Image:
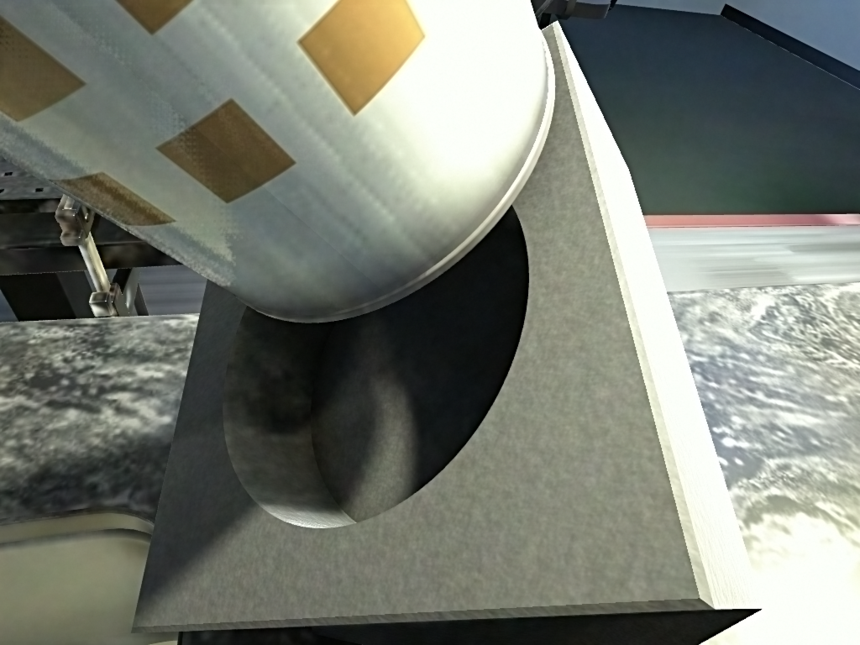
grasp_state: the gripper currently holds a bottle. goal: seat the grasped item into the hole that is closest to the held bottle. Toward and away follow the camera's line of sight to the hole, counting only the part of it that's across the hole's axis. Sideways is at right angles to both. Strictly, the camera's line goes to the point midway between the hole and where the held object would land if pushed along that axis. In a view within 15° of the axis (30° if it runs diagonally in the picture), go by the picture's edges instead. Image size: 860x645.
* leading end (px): (361, 144)
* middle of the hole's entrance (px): (350, 321)
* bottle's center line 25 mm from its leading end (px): (273, 36)
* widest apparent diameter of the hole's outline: 402 px
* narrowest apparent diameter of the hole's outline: 263 px
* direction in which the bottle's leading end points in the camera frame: [0.43, 0.39, 0.81]
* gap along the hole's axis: 16.9 mm
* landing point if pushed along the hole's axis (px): (412, 194)
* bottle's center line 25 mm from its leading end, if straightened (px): (257, 43)
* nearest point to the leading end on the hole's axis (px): (288, 284)
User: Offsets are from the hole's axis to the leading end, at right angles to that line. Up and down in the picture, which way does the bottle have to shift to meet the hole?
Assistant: Down
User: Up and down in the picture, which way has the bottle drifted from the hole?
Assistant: Up
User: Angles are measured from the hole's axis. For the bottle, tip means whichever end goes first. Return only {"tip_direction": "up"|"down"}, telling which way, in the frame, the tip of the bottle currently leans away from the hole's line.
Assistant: {"tip_direction": "down"}
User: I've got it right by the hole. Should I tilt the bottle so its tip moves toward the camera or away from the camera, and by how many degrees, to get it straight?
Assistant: Tip toward the camera, 8°
